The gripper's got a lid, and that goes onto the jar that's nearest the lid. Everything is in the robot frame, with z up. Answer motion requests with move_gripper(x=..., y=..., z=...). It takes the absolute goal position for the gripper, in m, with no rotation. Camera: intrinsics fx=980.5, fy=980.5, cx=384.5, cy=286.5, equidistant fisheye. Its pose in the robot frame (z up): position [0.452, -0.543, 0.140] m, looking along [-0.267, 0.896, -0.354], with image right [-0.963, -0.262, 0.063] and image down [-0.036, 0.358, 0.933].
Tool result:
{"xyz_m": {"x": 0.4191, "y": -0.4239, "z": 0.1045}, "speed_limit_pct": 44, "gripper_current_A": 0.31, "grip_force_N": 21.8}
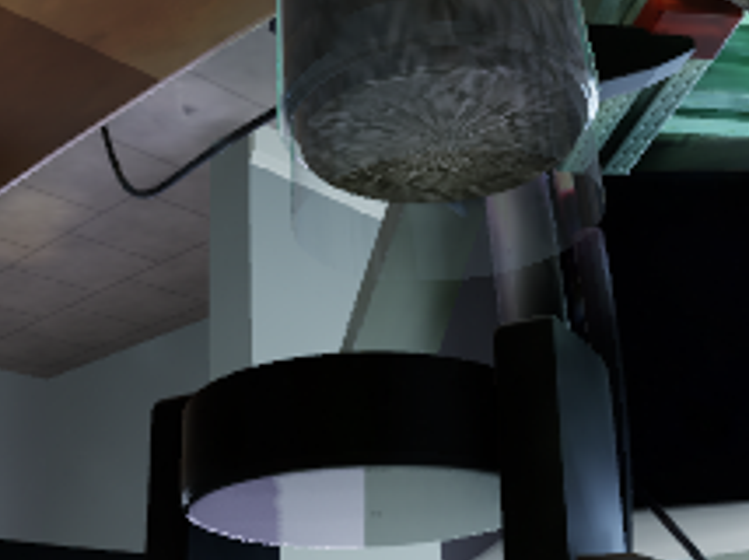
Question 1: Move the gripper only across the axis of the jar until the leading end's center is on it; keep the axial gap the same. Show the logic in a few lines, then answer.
Now at {"x": 0.4191, "y": -0.4239, "z": 0.1045}
Move by {"x": -0.0104, "y": -0.0101, "z": 0.0000}
x: 0.4191 - 0.0104 = 0.4087
y: -0.4239 - 0.0101 = -0.4340
z: 0.1045 + 0.0000 = 0.1045
Answer: move_gripper(x=0.4087, y=-0.4340, z=0.1045)
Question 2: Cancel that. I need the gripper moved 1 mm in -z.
move_gripper(x=0.4191, y=-0.4239, z=0.1035)
